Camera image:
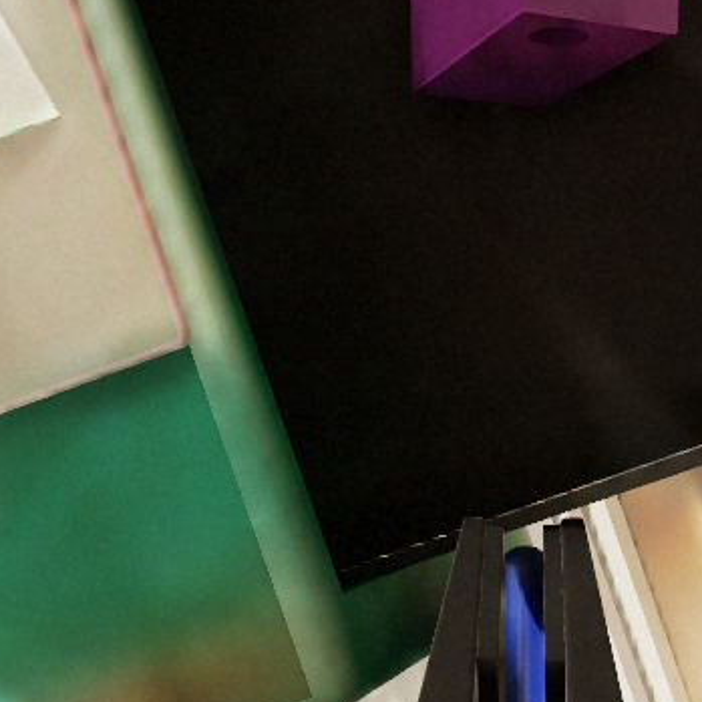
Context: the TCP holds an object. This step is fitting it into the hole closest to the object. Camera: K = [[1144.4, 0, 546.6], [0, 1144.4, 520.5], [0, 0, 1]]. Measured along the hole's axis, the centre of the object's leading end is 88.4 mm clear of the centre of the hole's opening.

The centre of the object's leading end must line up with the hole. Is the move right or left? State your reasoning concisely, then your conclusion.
Leading end at (525, 547), hole at (558, 37)
Gap along the axis ≈ 88.4 mm
Pushed straight in, it lands at (526, 43)
Its miss has a component of 32.4 px left
Scale that way ≈ 5.81 px/mm
Offset = 32.4 / 5.81 = 5.6 mm
Final answer: Right

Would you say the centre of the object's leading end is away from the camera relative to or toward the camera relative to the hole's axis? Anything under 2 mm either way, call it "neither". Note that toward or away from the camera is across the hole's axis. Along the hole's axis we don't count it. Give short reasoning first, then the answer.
Leading end at (525, 547), hole at (558, 37)
Gap along the axis ≈ 88.4 mm
Pushed straight in, it lands at (526, 43)
Its miss has a component of 6.3 px away from the camera
Scale that way ≈ 1.76 px/mm
Offset = 6.3 / 1.76 = 3.6 mm
Final answer: Away

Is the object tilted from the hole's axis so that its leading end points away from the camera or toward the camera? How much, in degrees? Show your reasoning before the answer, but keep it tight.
Leading end at (525, 547)
20 mm back along its center line: (524, 653)
If it were straight, that would be at (525, 655)
The difference has a component of 1.2 px away from the camera
At about 1.25 px/mm, that's 1.2 / 1.25 = 1.0 mm
Its back end leans asin(1.0 / 20) = 3° that way, so its leading end points toward the camera
Final answer: Toward, 3°

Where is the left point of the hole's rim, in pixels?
(527, 36)

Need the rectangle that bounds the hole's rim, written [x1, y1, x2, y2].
[528, 27, 589, 46]

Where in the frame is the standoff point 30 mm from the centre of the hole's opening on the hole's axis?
(558, 217)

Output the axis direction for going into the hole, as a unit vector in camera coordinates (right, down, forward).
[0.00, -0.99, -0.11]

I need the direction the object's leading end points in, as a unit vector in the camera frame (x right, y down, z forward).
[0.02, -0.99, -0.16]

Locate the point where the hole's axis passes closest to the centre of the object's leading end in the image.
(556, 550)

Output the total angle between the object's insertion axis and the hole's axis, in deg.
3°
